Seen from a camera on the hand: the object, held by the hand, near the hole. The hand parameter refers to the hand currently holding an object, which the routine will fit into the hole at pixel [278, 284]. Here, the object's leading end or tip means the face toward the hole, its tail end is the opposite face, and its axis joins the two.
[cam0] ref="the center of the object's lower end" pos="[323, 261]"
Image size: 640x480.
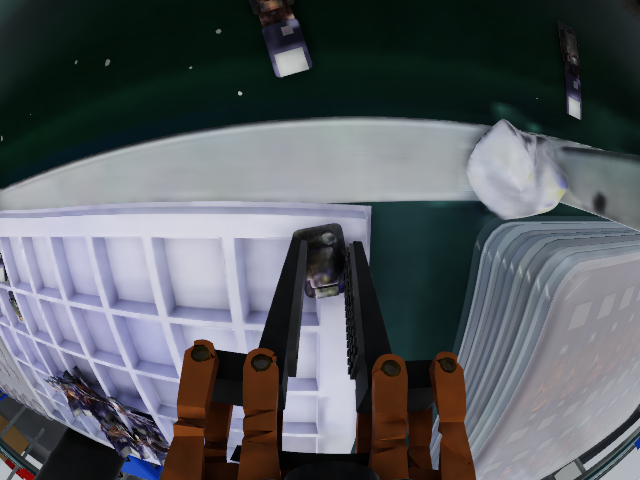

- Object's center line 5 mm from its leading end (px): [323, 265]
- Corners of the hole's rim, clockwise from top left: [233, 237], [321, 238], [320, 325], [243, 323]
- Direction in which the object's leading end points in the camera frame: [0.00, -0.28, 0.96]
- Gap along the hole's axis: 2.1 mm
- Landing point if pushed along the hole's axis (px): [322, 260]
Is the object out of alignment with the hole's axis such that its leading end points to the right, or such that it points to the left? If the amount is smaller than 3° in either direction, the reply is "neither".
neither
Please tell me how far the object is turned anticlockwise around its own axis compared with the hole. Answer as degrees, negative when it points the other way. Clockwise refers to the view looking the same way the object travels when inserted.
12
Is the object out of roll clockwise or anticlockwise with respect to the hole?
Anticlockwise
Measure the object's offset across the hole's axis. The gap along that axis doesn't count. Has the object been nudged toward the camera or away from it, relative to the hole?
Toward it
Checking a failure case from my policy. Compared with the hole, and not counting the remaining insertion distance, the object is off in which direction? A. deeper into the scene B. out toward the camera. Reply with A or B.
B
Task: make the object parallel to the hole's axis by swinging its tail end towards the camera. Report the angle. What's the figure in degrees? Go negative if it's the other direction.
-1
